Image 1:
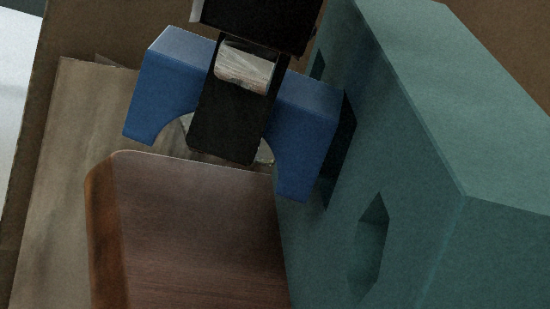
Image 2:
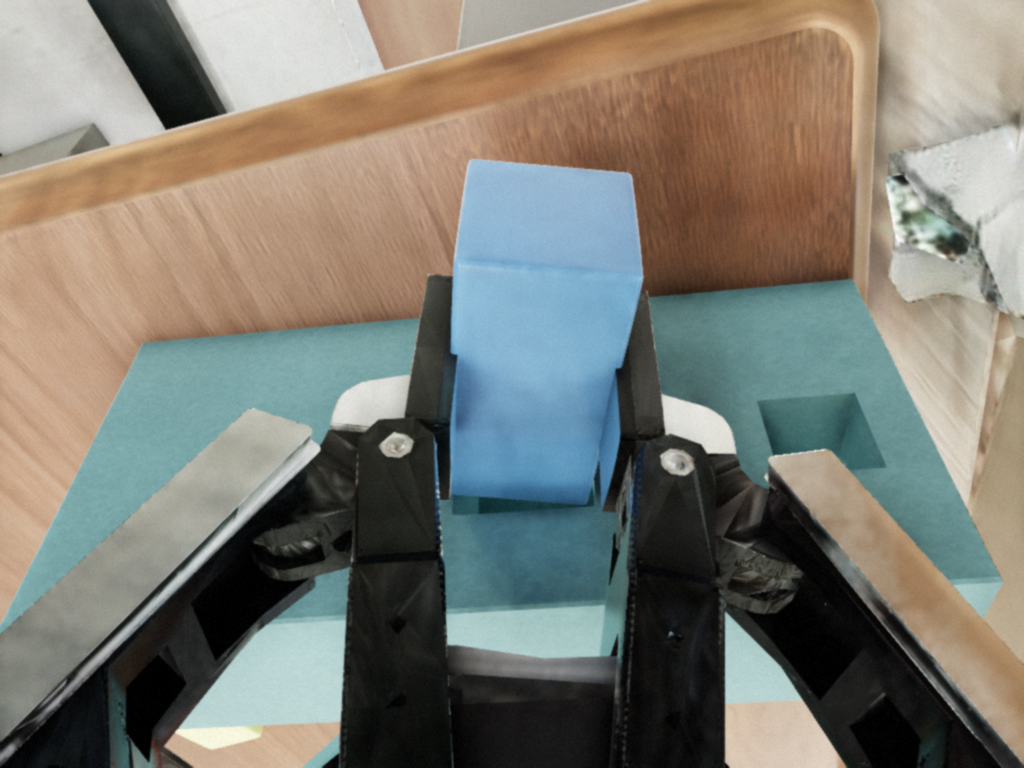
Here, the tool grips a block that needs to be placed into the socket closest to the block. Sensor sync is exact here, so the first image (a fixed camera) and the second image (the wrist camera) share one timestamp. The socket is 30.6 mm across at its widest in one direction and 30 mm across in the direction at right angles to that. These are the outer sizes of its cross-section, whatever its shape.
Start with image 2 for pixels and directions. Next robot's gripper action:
Swing the block's tail end 11° to the left and 4° away from the viewer, pivoting on its leading end. Twist it 3° anticlockwise, as seen from its tail end. Then guide it straight in.
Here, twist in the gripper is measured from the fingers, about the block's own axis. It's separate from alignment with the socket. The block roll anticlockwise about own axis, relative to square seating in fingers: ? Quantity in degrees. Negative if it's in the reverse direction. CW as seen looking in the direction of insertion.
-1
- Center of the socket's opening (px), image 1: [334, 148]
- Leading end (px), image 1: [325, 146]
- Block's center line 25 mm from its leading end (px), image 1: [250, 118]
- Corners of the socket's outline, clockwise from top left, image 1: [343, 88], [357, 122], [325, 212], [314, 171]
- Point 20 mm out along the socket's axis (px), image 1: [273, 133]
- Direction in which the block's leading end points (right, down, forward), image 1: [0.94, 0.35, 0.02]
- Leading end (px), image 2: [519, 445]
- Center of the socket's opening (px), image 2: [522, 454]
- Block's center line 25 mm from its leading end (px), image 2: [529, 364]
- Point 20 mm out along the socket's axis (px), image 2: [512, 389]
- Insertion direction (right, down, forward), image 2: [0.12, 0.71, 0.69]
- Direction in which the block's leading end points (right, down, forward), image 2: [-0.07, 0.69, 0.72]
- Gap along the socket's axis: 3 mm
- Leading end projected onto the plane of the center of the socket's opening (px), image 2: [521, 454]
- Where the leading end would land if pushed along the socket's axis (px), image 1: [335, 149]
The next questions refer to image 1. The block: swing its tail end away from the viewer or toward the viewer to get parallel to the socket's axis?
Toward
